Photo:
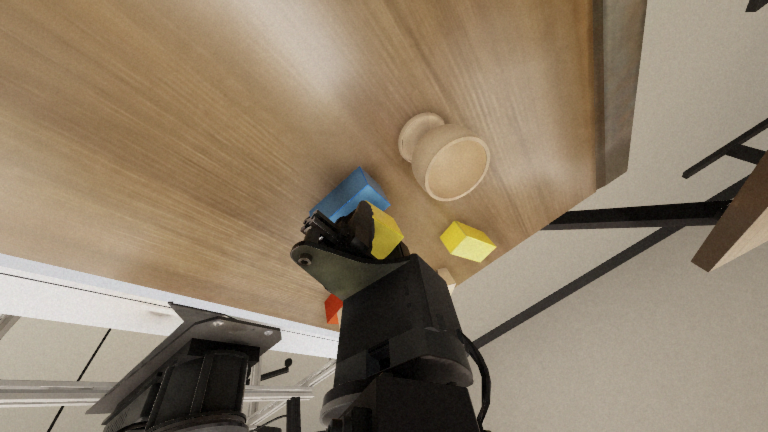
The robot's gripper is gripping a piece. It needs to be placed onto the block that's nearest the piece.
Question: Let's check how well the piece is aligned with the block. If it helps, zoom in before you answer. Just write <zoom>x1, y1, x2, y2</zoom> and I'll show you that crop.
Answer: <zoom>270, 110, 480, 320</zoom>
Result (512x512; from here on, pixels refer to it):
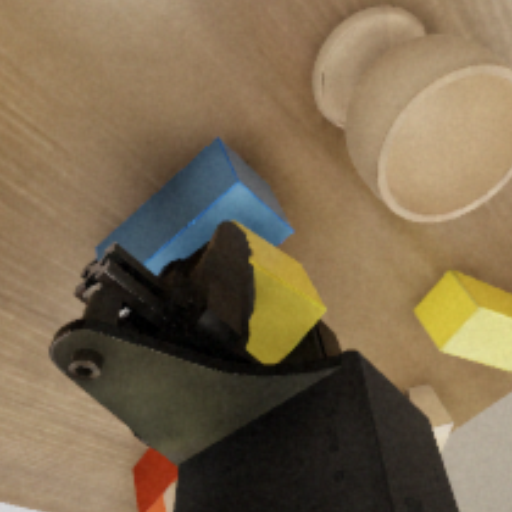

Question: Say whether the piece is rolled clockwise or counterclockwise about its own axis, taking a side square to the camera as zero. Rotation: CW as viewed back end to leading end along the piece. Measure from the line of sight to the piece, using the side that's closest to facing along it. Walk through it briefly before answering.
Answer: Across its leading end, its midline runs from (214, 309) to (268, 241)
Square to the camera, that would run from (197, 291) to (283, 261)
So it's rolled about 36° counterclockwise
=> counterclockwise

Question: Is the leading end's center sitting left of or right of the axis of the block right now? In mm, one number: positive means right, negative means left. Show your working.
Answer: Leading end at (241, 276), block at (199, 266)
Gap along the axis ≈ 9.2 mm
Pushed straight on, it lands at (234, 258)
Its miss has a component of 35.6 px right
Scale that way ≈ 3.02 px/mm
Offset = 35.6 / 3.02 = 11.8 mm
=> 11.8

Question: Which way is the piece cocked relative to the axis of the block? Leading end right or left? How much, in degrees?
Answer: right, 2 degrees

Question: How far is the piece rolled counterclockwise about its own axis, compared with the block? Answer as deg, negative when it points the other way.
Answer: 10

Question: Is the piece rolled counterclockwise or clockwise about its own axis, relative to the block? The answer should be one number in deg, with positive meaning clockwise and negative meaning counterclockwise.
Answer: -10

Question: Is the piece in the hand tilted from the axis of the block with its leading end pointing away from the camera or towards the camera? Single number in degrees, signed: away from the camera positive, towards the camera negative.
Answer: 14

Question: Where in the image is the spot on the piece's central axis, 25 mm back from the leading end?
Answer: (254, 316)

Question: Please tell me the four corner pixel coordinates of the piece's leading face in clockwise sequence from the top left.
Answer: (232, 217), (303, 264), (248, 329), (176, 288)

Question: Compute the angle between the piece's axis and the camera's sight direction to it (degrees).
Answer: 29 degrees

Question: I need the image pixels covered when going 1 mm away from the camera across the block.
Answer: 2.3

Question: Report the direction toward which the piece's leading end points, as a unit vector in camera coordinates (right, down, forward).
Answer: [-0.21, -0.43, 0.88]

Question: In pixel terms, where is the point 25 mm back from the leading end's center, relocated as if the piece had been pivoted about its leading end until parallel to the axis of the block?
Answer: (262, 331)
